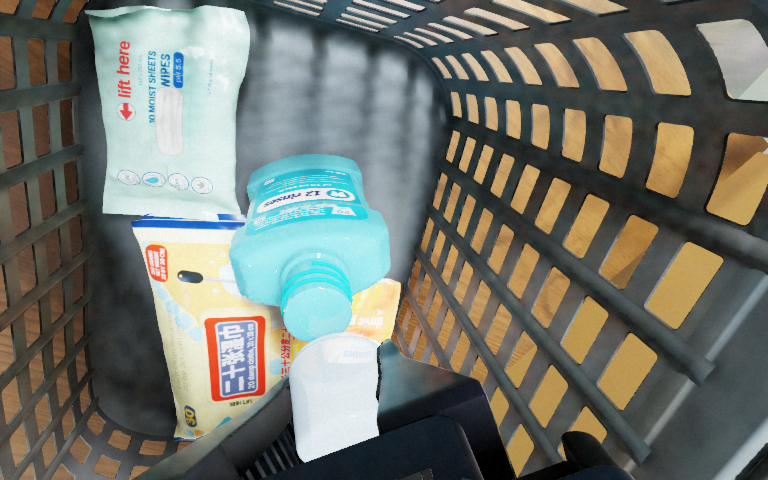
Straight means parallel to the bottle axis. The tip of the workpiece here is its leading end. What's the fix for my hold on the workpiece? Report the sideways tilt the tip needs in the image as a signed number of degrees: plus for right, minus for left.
2°

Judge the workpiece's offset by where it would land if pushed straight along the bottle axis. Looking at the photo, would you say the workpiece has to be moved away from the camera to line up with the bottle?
No

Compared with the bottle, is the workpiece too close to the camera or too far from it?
Too far

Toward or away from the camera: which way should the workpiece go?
Toward the camera

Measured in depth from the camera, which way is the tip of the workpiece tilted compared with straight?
Toward the camera

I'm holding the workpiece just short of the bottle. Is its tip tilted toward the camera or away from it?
Toward the camera.

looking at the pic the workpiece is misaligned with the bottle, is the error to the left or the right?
to the right

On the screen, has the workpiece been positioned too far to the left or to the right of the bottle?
It has been positioned too far to the right.
